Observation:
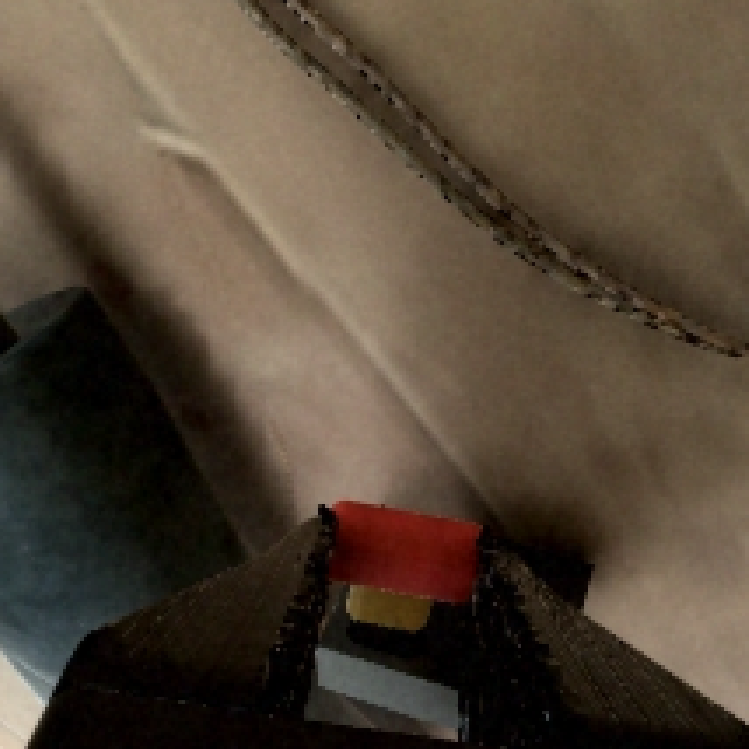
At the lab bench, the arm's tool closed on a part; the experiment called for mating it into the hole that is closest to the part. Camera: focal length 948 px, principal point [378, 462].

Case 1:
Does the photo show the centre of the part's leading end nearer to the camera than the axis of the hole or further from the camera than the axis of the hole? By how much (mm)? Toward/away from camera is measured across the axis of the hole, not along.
nearer, 2.0 mm

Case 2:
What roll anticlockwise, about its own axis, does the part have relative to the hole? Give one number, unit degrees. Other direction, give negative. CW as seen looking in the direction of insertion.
+12

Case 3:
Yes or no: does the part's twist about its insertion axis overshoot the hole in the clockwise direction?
No

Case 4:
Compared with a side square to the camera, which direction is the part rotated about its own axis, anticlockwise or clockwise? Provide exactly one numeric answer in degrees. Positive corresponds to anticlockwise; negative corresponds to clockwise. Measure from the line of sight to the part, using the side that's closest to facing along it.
+5

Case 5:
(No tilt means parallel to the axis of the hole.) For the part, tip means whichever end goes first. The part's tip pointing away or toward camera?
away

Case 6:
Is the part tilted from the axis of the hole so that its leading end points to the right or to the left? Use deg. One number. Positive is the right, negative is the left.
-6

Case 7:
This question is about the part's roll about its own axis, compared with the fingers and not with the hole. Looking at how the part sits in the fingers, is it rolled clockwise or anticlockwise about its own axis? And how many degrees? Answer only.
clockwise, 2 deg

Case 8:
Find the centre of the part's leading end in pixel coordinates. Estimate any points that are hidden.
[386, 613]

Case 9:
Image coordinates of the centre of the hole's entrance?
[387, 633]

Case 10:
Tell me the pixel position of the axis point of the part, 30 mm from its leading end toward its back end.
[406, 532]

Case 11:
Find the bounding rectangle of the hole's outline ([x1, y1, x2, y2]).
[347, 608, 427, 658]

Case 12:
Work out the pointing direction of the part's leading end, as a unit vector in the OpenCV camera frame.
[-0.11, 0.59, 0.80]

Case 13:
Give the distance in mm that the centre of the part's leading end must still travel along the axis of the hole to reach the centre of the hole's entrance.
10.6 mm

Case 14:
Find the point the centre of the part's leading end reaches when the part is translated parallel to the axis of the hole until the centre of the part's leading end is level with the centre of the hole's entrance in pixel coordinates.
[385, 641]
